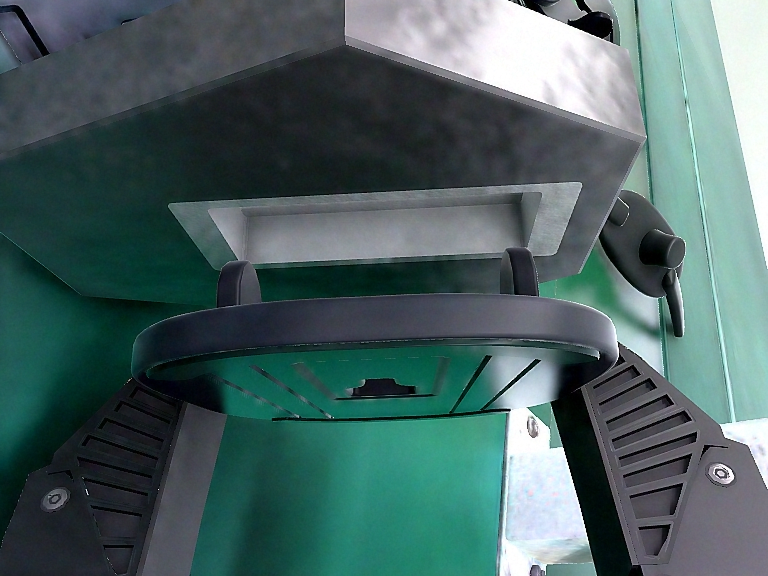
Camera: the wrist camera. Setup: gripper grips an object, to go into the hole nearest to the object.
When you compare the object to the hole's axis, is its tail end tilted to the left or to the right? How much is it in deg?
right, 1.1°
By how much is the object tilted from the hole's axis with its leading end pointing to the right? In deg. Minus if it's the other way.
-1.1
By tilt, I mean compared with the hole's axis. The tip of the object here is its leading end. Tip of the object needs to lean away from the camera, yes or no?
Yes
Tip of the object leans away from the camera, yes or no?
No
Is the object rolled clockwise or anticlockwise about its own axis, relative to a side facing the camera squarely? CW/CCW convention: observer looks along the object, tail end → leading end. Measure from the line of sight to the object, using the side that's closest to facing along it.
anticlockwise
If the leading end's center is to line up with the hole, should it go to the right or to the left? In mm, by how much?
right, 0.2 mm
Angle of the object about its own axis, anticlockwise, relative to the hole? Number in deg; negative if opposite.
-1.4
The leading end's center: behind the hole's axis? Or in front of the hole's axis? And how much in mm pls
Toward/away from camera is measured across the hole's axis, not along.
in front, 2.7 mm
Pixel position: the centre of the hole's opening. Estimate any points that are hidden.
(377, 231)
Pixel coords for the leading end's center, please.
(376, 255)
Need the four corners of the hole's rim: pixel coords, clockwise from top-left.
(205, 208), (543, 191), (526, 251), (241, 264)
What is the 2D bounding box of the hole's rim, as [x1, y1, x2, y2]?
[205, 191, 543, 264]
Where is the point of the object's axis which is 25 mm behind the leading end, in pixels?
(381, 371)
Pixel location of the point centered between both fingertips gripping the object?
(384, 319)
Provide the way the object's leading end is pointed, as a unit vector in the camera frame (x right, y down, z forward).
[-0.04, -0.96, 0.27]
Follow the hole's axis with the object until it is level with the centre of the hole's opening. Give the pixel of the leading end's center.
(376, 225)
